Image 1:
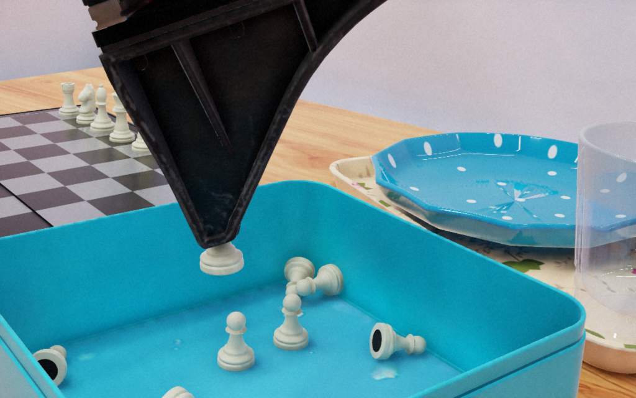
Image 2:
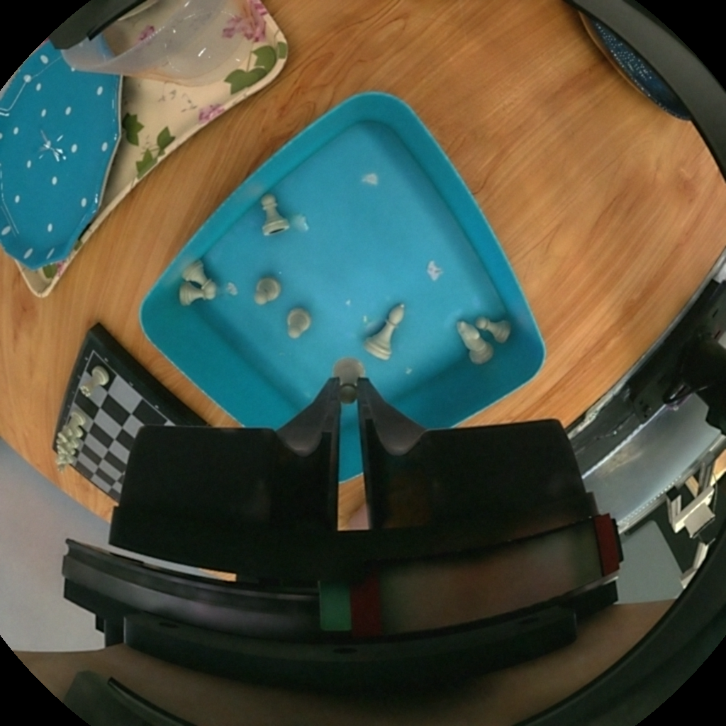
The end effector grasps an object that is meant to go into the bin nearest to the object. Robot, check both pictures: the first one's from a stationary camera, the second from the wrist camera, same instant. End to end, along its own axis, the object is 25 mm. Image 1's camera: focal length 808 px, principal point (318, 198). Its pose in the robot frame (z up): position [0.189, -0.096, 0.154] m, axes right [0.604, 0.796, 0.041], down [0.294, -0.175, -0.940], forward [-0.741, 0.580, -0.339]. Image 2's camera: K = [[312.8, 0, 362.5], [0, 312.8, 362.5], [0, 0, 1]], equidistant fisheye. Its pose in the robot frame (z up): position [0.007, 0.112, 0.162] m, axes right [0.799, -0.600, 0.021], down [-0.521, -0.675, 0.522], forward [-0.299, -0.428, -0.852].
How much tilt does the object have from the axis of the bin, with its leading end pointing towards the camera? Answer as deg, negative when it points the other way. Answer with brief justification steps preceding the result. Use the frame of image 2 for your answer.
Leading end at (348, 369)
20 mm back along its center line: (347, 395)
If it were straight, that would be at (348, 393)
The difference has a component of 2.1 px further from the camera
At about 1.72 px/mm, that's 2.1 / 1.72 = 1.2 mm
Its back end leans asin(1.2 / 20) = 3° that way, so its leading end points nearer to the camera
Answer: 3

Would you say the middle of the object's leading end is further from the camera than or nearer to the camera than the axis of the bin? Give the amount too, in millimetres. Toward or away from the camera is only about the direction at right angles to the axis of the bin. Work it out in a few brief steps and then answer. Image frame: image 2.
Image 2: leading end at (348, 369), bin at (344, 340)
Image 1: leading end at (222, 266), bin at (260, 278)
Let g be the gap along the axis, d the offset away from image 2's camera, and s the offset to the right in image 2
s ≈ 2.8 mm
In image 2 it looks 14.9 mm out along the axis: 0.46 g + 0.89 d - 0.02 s = 14.9
In image 1 it looks 4.3 mm out along the axis: 0.9 g + 0.05 d - 0.43 s = 4.3
Solving: g = 5.3 mm, d = 14.0 mm
Answer: 14.0 mm further

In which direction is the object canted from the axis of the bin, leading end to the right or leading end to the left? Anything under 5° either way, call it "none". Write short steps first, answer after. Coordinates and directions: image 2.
Leading end at (348, 369)
20 mm back along its center line: (347, 395)
If it were straight, that would be at (348, 393)
The difference has a component of 0.1 px to the left
At about 2.17 px/mm, that's 0.1 / 2.17 = 0.0 mm
Its back end leans asin(0.0 / 20) = 0° that way
Answer: none

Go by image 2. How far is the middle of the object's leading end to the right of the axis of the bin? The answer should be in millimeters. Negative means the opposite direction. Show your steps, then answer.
Leading end at (348, 369), bin at (344, 340)
Gap along the axis ≈ 5.2 mm
Pushed straight in, it lands at (349, 364)
Its miss has a component of 5.4 px to the right
Scale that way ≈ 1.94 px/mm
Offset = 5.4 / 1.94 = 2.8 mm
Answer: 2.8

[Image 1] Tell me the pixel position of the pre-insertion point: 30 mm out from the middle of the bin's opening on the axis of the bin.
(261, 204)

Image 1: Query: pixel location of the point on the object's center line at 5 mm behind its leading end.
(221, 254)

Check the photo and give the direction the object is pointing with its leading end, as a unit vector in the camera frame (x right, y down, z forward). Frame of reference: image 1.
[0.02, 0.94, 0.33]

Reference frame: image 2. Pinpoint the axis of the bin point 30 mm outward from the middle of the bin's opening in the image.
(342, 373)

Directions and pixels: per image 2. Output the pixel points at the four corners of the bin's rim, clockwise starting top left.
(132, 320), (383, 79), (551, 366), (327, 489)

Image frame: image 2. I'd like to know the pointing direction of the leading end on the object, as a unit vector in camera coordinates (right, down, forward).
[-0.01, -0.57, 0.82]

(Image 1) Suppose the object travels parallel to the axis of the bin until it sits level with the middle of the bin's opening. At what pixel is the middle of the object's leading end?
(222, 279)
